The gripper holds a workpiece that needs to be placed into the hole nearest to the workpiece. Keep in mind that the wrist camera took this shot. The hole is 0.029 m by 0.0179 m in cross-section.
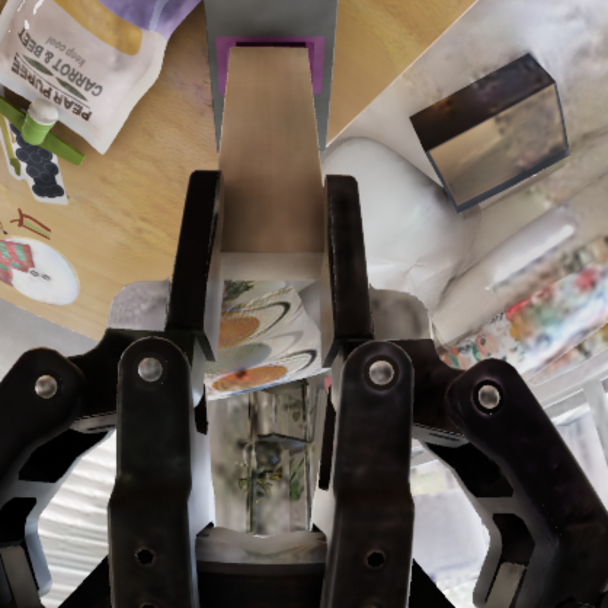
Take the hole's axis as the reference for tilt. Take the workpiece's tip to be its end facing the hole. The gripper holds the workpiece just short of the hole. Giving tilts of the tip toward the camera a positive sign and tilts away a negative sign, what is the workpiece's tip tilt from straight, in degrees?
+9°
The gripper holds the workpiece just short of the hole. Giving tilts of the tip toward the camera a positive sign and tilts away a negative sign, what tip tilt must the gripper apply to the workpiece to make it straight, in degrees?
-9°
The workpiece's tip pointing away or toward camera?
toward
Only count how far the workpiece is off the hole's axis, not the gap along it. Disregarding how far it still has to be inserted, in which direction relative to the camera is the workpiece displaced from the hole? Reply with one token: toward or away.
toward
